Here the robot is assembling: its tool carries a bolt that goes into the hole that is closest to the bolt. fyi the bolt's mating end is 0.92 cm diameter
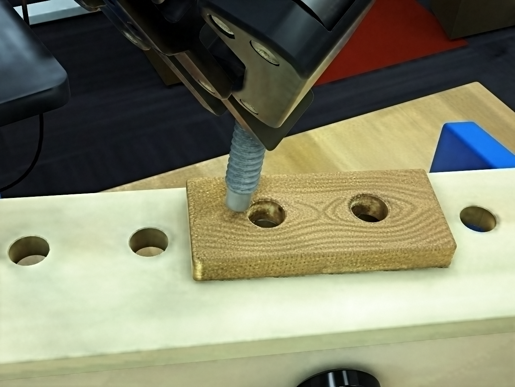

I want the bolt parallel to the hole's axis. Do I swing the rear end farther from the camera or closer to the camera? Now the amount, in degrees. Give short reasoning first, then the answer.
If it were straight, the bolt would be seen about 45° from end-on
It's seen about 54° from end-on
Its rear end leans 54 - 45 = 9° farther from the camera, so its leading end points closer to the camera
So: closer, 9°
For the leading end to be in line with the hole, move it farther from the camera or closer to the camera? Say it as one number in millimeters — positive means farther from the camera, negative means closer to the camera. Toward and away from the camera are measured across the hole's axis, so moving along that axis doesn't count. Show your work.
Leading end at (237,205), hole at (266,213)
Gap along the axis ≈ 4.7 mm
Pushed straight in, it lands at (236,214)
Its miss has a component of 4.2 px closer to the camera
Scale that way ≈ 2.08 px/mm
Offset = 4.2 / 2.08 = 2.0 mm
So: 2.0
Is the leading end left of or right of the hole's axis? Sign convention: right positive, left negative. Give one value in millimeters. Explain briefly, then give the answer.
Leading end at (237,205), hole at (266,213)
Gap along the axis ≈ 4.7 mm
Pushed straight in, it lands at (236,214)
Its miss has a component of 29.5 px left
Scale that way ≈ 2.92 px/mm
Offset = 29.5 / 2.92 = 10.1 mm
So: -10.1
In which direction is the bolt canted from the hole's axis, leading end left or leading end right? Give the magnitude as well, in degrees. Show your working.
Leading end at (237,205)
20 mm back along its center line: (246,155)
If it were straight, that would be at (239,160)
The difference has a component of 6.5 px right
At about 3.12 px/mm, that's 6.5 / 3.12 = 2.1 mm
Its rear end leans asin(2.1 / 20) = 6° that way, so its leading end points left
So: left, 6°
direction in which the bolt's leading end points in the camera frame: [-0.17, 0.81, 0.57]
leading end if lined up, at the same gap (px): (267,203)
